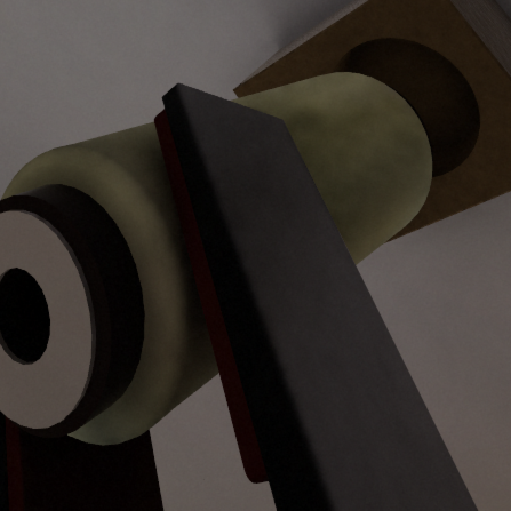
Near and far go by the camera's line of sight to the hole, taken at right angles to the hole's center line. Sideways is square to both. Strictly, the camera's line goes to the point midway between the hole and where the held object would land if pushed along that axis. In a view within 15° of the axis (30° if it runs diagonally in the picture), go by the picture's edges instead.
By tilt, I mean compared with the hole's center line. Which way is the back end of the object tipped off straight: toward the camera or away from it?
The back end is tipped toward the camera.
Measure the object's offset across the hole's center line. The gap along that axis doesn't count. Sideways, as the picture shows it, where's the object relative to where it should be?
Too far left
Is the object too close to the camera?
No.
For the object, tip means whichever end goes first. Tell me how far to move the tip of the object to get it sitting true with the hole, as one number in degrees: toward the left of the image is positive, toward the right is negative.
11°
